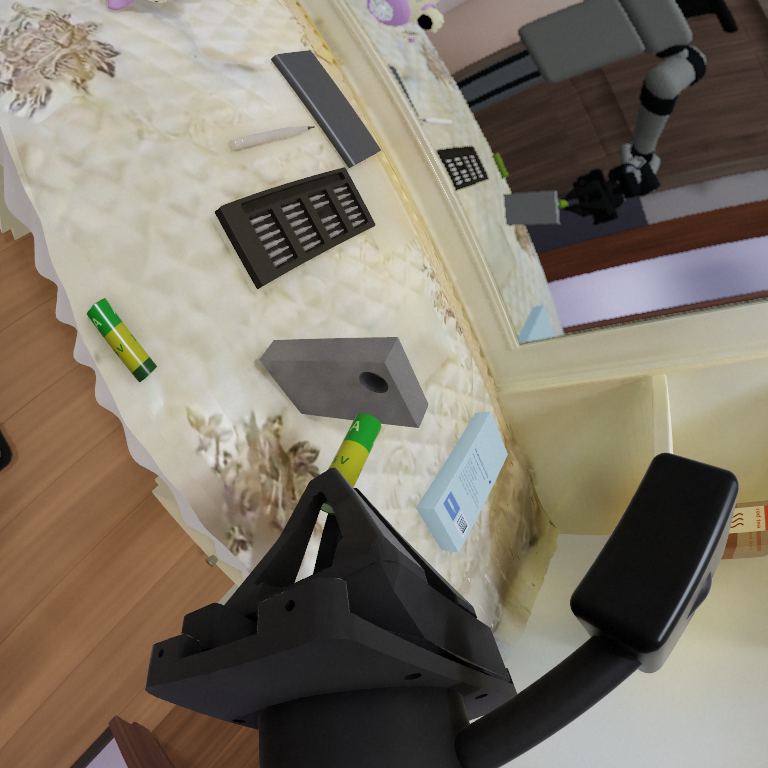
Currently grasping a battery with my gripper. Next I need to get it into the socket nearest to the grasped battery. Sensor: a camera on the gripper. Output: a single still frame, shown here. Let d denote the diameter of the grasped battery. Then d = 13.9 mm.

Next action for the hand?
Swing the battery's tail end 6.4 degrees farther from the camera, pivoting on its leading end. Move the battery 6.8 mm left and 2.5 mm farther from the camera. Then slide it straight in.

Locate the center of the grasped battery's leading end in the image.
(369, 420)

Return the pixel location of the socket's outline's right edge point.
(387, 390)

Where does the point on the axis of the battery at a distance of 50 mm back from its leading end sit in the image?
(326, 506)

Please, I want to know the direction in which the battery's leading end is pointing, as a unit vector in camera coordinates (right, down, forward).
[0.35, -0.69, 0.64]

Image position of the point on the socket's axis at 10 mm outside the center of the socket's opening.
(366, 397)

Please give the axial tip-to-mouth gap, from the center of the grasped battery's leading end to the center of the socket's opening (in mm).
22.6 mm

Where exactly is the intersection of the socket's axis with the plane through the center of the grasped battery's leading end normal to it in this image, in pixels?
(356, 416)

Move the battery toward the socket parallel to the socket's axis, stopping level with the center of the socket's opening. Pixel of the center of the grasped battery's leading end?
(386, 386)

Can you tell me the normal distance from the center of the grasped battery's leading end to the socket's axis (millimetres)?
7.3 mm
